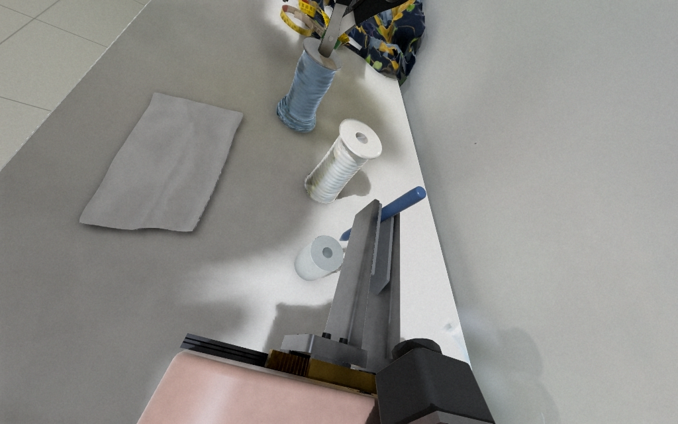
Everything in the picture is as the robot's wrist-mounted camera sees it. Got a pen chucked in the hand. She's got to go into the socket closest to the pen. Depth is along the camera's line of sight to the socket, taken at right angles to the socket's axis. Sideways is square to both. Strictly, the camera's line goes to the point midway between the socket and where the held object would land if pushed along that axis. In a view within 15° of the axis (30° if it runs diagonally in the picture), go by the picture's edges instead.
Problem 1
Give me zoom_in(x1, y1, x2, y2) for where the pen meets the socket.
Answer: zoom_in(280, 180, 380, 280)
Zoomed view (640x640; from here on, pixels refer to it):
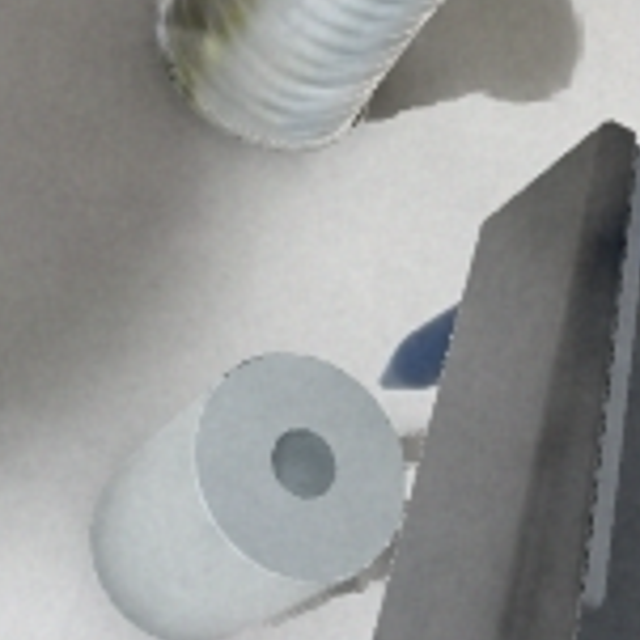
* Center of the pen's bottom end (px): (381, 384)
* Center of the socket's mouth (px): (304, 463)
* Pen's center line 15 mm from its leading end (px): (431, 354)
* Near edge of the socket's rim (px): (278, 481)
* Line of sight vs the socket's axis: 31.4°
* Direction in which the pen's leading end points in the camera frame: [-0.45, 0.37, 0.82]
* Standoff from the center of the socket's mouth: 28.7 mm
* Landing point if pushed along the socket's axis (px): (293, 446)
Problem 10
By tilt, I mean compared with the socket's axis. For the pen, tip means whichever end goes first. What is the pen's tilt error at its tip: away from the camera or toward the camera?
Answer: The tip is off by 4.3° away from the camera.
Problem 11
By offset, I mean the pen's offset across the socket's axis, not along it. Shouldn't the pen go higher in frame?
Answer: No
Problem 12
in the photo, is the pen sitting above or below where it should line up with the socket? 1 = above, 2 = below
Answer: 1
